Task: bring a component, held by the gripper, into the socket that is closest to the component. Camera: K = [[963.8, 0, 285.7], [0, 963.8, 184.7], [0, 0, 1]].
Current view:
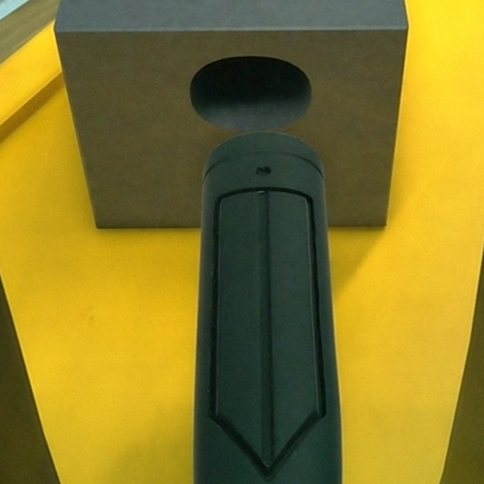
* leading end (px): [263, 165]
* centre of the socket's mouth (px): [250, 94]
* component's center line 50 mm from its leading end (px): [265, 423]
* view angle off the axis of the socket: 41 deg
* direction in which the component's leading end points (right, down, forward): [-0.02, -0.61, 0.79]
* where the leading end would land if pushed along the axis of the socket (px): [264, 77]
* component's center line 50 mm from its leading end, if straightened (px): [262, 459]
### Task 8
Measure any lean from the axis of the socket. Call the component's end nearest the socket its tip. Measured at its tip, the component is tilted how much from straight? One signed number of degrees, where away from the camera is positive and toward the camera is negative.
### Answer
+9°
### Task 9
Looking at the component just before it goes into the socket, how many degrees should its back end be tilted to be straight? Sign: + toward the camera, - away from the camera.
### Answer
-9°
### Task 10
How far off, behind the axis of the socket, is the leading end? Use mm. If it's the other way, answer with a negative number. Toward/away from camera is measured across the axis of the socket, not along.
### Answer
-4.0
